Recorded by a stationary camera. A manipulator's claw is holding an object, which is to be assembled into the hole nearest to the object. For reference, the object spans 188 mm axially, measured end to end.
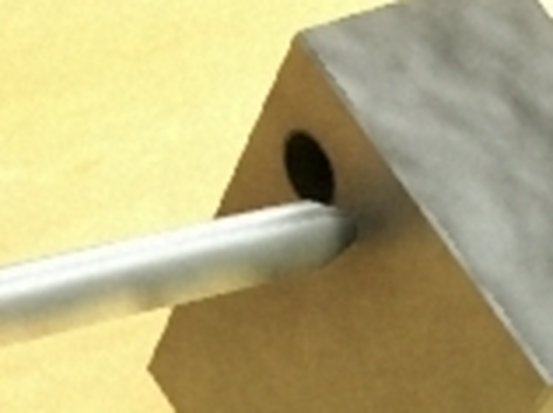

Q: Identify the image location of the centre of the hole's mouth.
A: [309, 171]
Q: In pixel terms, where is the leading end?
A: [347, 227]
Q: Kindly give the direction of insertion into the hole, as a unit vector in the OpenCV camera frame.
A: [0.70, -0.29, 0.66]
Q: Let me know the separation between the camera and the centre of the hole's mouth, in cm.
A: 20.2 cm
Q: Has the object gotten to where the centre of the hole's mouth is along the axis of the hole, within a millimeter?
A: Yes
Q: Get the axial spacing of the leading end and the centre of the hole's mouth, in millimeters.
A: 0.4 mm
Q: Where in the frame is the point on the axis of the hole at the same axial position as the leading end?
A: [306, 172]
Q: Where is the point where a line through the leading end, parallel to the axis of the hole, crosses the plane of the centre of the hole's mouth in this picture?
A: [350, 226]
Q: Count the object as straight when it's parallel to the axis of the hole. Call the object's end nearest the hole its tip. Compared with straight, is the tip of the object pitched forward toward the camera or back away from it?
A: The tip is pitched back away from the camera.
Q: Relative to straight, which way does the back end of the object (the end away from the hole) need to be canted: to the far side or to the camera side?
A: Far side
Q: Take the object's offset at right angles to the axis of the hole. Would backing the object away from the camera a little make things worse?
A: No
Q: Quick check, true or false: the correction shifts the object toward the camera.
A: False
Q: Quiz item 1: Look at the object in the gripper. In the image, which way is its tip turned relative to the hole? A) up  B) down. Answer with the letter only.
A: B
